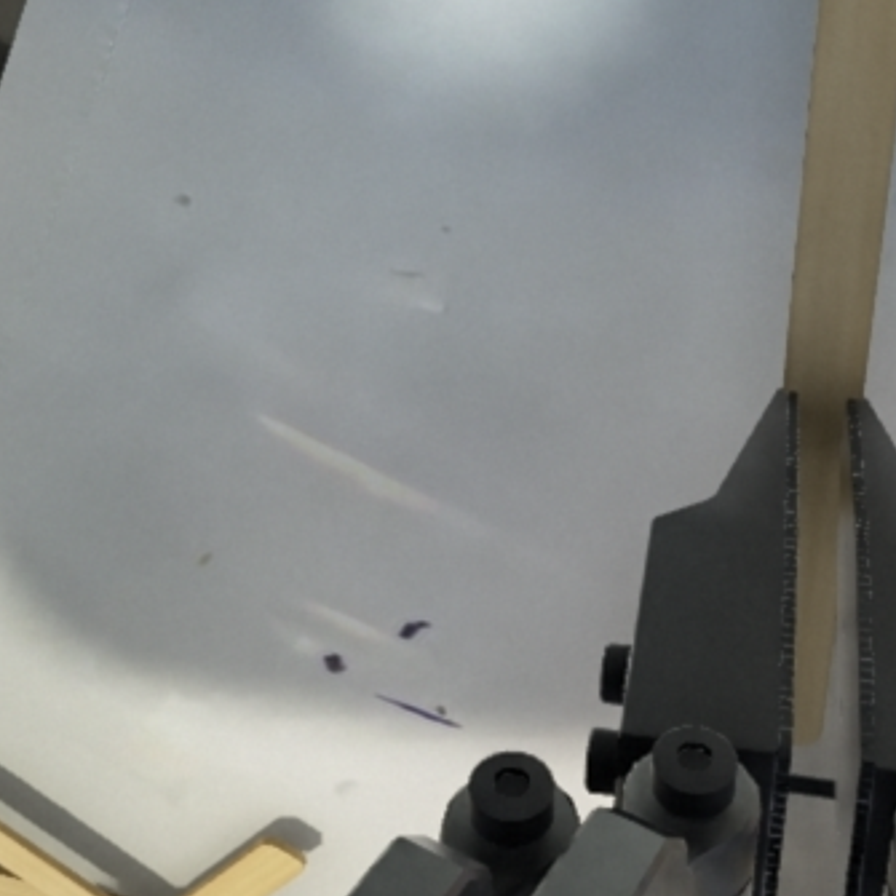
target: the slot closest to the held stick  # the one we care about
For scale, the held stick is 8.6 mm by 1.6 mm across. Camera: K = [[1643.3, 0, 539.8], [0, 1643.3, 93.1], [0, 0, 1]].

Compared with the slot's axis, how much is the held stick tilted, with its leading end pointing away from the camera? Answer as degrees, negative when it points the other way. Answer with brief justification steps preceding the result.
Leading end at [785, 738]
50 mm back along its center line: [820, 415]
If it were straight, that would be at [821, 442]
The difference has a component of 27.4 px away from the camera
At about 6.45 px/mm, that's 27.4 / 6.45 = 4.2 mm
Its tail end leans asin(4.2 / 50) = 5° that way, so its leading end points toward the camera
So: -5
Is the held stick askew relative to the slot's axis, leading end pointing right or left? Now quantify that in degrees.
right, 1°
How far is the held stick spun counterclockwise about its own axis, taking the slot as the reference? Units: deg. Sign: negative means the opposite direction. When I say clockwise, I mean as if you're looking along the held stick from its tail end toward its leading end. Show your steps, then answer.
Across its leading end, its midline runs from [752, 734] to [817, 742]
Matched to the slot, that would run from [752, 733] to [817, 743]
So it's rolled about 2° counterclockwise
So: +2
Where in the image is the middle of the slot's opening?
[819, 787]
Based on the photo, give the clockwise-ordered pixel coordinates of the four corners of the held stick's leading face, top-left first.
[752, 729], [817, 736], [817, 747], [752, 739]
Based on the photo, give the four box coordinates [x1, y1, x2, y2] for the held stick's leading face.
[752, 729, 817, 747]
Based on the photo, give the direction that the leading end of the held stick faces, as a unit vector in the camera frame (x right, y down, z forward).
[-0.01, 0.89, 0.46]
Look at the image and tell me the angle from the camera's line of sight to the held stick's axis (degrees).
42°
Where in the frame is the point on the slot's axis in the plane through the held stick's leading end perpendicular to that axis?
[825, 749]
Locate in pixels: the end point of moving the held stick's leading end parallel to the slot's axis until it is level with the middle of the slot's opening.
[780, 777]
